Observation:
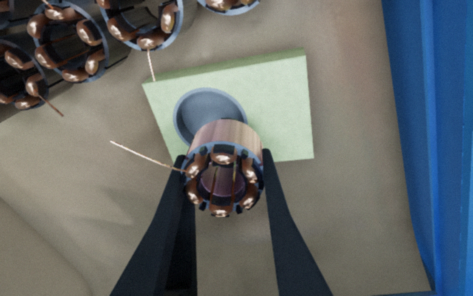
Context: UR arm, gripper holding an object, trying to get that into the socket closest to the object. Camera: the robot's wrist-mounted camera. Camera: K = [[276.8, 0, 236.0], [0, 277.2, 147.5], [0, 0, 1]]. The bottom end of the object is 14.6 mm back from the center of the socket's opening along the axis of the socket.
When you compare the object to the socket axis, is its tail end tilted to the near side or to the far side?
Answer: Near side
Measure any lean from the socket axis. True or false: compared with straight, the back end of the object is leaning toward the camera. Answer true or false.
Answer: true
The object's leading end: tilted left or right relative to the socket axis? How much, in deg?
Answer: Left, 3°
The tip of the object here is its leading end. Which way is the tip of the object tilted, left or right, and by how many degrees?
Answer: Left, 3 degrees
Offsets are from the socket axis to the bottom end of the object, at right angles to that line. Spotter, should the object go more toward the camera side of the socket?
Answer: Yes
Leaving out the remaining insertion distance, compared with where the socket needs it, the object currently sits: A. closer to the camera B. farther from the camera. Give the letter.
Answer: B
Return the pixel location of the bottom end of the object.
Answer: (227, 148)
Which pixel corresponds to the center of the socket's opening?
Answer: (209, 123)
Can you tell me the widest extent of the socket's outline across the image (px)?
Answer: 70 px
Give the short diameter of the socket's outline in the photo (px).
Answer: 59 px
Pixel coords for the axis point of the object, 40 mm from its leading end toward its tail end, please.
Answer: (220, 196)
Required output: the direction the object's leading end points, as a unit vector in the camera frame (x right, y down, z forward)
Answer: [0.05, -0.48, 0.88]
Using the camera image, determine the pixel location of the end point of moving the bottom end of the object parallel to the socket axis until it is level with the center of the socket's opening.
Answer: (231, 134)
